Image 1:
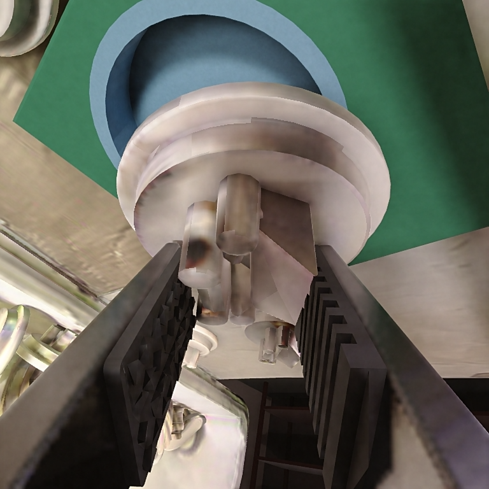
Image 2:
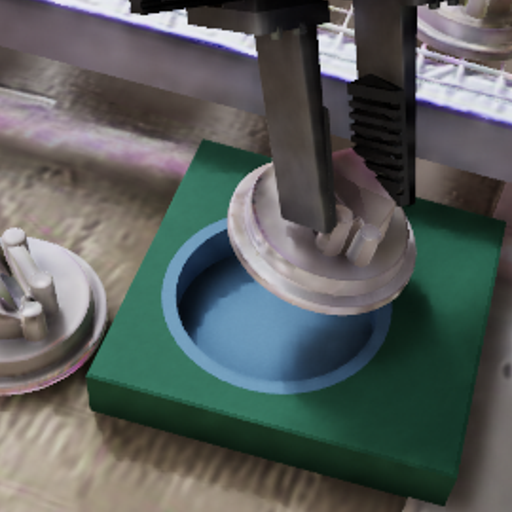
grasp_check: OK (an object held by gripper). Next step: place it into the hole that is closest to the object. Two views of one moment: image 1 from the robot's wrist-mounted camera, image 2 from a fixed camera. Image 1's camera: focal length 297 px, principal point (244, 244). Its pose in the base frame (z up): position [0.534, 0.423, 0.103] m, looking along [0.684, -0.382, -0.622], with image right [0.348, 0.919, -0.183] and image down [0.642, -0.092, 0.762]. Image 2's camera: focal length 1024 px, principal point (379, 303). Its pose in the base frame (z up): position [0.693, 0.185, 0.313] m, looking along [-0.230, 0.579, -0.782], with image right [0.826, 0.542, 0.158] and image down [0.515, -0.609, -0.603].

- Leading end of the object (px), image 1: (251, 206)
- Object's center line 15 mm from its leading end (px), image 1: (250, 252)
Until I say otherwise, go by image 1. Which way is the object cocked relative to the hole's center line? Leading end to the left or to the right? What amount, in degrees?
9 deg left
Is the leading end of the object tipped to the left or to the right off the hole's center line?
Left
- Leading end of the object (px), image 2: (321, 237)
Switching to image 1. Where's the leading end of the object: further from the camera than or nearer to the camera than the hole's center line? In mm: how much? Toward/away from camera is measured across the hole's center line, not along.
4.7 mm nearer
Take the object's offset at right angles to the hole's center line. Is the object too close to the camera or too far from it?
Too close
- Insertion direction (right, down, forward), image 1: [0.18, -0.76, 0.62]
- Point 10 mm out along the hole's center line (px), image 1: (208, 170)
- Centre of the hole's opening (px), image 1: (216, 151)
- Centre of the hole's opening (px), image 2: (278, 296)
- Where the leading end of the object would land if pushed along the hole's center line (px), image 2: (314, 279)
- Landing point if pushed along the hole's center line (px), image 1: (263, 156)
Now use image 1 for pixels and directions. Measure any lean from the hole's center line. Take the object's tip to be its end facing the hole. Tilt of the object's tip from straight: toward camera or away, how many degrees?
Toward, 3°
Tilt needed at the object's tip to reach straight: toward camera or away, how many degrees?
Away, 3°
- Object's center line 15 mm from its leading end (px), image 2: (334, 209)
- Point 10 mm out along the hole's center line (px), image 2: (281, 279)
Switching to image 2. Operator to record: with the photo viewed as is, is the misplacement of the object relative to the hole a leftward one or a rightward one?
Rightward
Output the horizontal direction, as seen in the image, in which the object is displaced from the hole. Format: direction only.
right
